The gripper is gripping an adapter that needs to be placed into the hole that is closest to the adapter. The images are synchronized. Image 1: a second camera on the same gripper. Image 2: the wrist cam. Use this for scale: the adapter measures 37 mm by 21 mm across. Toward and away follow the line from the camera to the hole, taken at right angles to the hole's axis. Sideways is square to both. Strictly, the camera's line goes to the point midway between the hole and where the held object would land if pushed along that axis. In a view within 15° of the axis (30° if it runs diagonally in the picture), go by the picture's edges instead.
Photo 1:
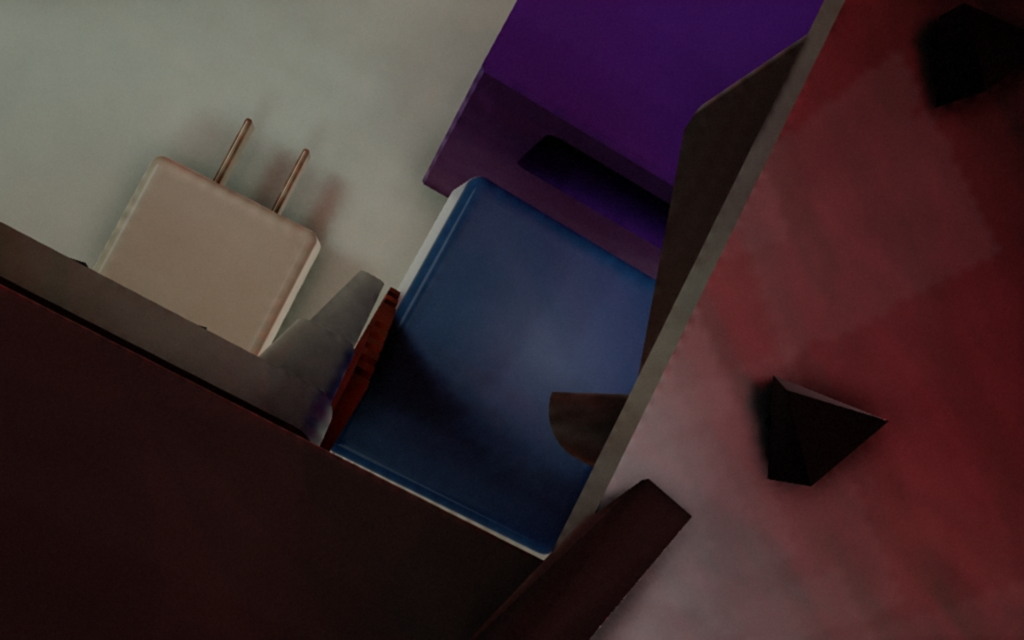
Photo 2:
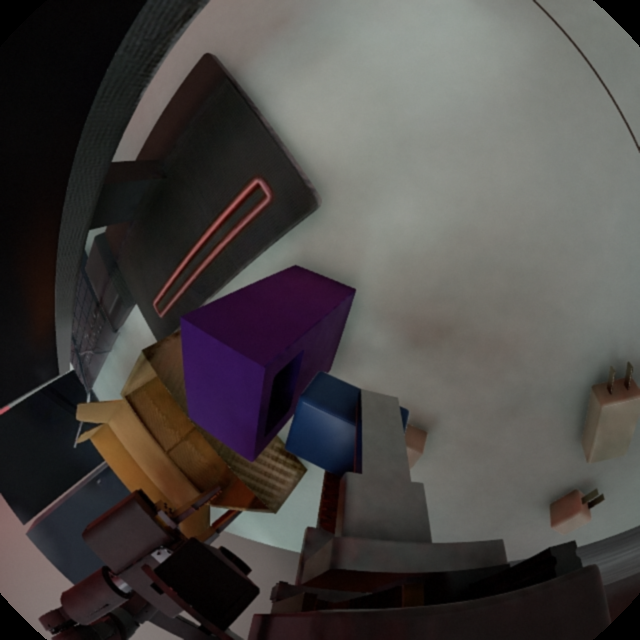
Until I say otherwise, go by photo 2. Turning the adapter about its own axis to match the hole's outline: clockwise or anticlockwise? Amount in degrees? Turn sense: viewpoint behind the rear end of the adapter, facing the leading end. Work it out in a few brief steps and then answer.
Across its leading end, its midline runs from x=288, y=423 to x=307, y=397
Matched to the hole, that would run from x=288, y=424 to x=307, y=396
So it's rolled about 2° clockwise
Answer: 2° anticlockwise
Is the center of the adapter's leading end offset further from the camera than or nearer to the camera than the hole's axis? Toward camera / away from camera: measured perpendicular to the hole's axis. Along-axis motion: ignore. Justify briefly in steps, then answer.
Photo 2: leading end at x=298, y=409, hole at x=283, y=395
Photo 1: leading end at x=572, y=233, hole at x=641, y=215
Let g be the gap along the axis, d the offset away from photo 2's camera, and s the offset downward in photo 2
s ≈ 2.1 mm
In photo 2 it looks 8.9 mm out along the axis: 0.96 g + 0.28 d = 8.9
In photo 1 it looks -8.0 mm across the axis (right is positive): -0.9 d - 0.44 s = -8.0
Solving: g = 7.0 mm, d = 7.9 mm
Answer: Further
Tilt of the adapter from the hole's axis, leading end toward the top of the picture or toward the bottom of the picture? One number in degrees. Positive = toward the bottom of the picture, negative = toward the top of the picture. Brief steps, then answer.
Leading end at x=298, y=409
20 mm back along its center line: x=339, y=429
If it were straight, that would be at x=338, y=431
The difference has a component of 1.6 px toward the top of the picture
At about 2.3 px/mm, that's 1.6 / 2.3 = 0.7 mm
Its rear end leans asin(0.7 / 20) = 2° that way, so its leading end points toward the bottom of the picture
Answer: 2
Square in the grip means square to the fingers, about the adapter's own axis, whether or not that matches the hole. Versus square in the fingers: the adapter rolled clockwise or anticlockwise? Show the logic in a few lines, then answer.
Across its leading end, its midline runs from x=288, y=423 to x=307, y=397
Square in the fingers, that would run from x=288, y=424 to x=307, y=397
So it's rolled about 2° clockwise
Answer: Clockwise
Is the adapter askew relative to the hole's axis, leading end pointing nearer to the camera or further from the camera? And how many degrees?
3° nearer
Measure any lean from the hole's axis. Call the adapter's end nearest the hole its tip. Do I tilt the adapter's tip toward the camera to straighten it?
No.
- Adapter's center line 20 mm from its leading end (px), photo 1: x=509, y=348
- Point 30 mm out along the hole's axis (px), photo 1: x=550, y=391
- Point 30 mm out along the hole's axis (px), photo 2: x=346, y=429
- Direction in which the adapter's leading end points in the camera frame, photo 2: [-0.89, -0.39, 0.23]
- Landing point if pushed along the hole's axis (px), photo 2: x=285, y=402
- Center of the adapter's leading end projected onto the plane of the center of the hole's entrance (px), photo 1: x=593, y=194
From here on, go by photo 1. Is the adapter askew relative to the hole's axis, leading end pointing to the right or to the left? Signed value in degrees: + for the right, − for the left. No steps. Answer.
1
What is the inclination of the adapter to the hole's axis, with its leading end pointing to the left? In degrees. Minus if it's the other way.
-1
